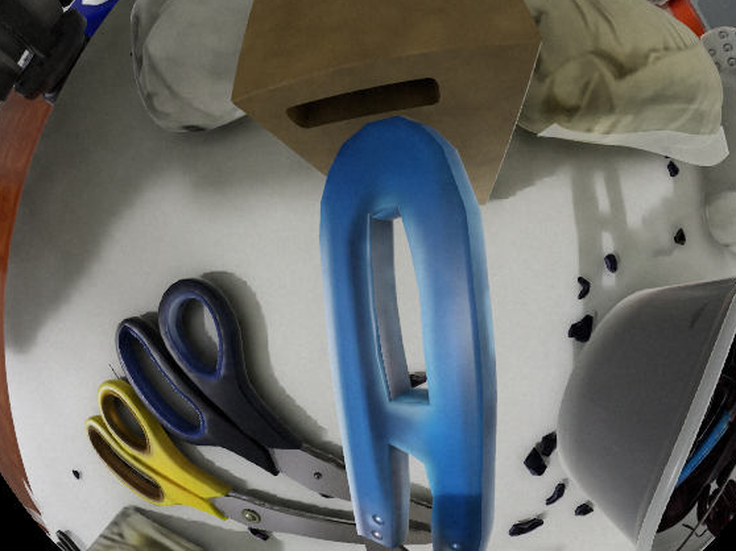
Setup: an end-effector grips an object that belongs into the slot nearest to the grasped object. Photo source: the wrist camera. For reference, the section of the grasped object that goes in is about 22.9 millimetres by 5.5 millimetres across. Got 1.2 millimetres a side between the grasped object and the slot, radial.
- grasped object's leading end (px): (381, 123)
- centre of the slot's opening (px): (361, 104)
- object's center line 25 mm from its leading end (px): (400, 314)
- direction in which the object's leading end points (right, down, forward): [-0.09, -0.99, 0.10]
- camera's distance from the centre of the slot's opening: 5.2 cm
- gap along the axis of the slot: 7 mm
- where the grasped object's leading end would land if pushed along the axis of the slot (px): (378, 81)
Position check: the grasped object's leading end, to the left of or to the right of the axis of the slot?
right
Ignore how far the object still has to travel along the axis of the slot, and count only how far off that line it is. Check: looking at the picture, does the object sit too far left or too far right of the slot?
Too far right
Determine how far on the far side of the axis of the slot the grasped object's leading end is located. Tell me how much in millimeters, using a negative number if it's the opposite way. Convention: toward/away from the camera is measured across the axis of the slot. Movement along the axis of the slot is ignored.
-6
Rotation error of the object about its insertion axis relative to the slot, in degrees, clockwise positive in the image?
-24
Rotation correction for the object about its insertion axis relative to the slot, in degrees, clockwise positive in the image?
+24
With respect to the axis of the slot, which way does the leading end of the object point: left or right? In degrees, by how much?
1 degree left
